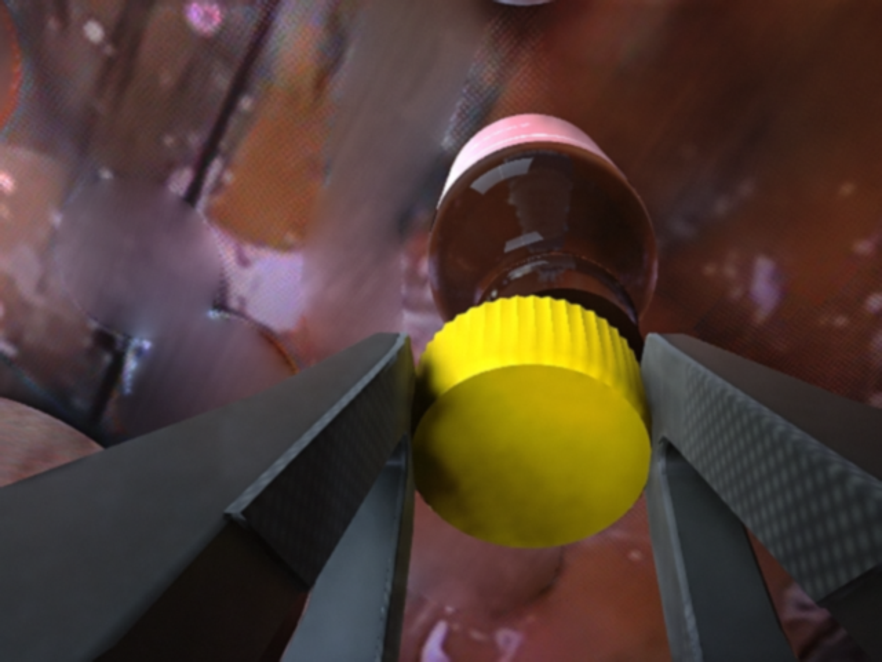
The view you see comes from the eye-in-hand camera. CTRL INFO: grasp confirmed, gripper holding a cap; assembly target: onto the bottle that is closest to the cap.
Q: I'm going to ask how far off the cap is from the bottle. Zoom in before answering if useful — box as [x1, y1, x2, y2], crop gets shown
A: [310, 222, 750, 662]
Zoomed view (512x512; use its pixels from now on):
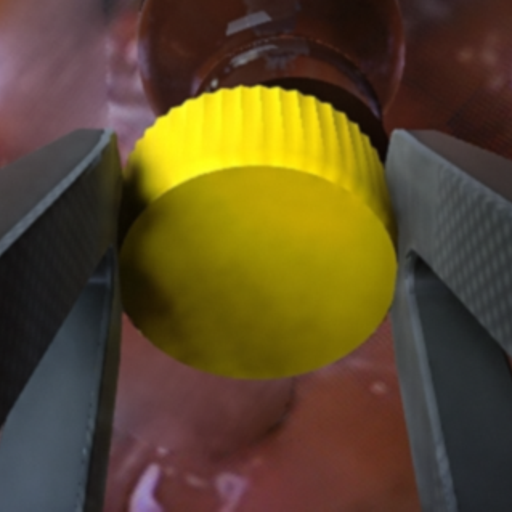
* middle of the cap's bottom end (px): [251, 201]
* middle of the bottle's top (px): [290, 172]
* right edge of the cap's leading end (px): [386, 187]
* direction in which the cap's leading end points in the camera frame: [0.07, -0.52, 0.85]
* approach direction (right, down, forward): [0.07, -0.36, 0.93]
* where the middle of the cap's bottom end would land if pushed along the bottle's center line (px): [249, 172]
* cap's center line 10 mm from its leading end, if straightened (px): [254, 243]
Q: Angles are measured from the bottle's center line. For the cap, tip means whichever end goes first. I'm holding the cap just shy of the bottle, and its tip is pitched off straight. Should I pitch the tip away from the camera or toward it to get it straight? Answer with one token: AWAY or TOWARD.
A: AWAY
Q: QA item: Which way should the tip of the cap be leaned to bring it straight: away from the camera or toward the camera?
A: The tip should be leaned 10° away from the camera.
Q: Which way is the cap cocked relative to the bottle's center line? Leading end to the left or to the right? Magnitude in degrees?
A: 1° right
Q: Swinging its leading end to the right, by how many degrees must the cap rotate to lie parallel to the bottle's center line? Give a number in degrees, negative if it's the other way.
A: -1
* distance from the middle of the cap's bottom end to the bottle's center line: 5.3 mm
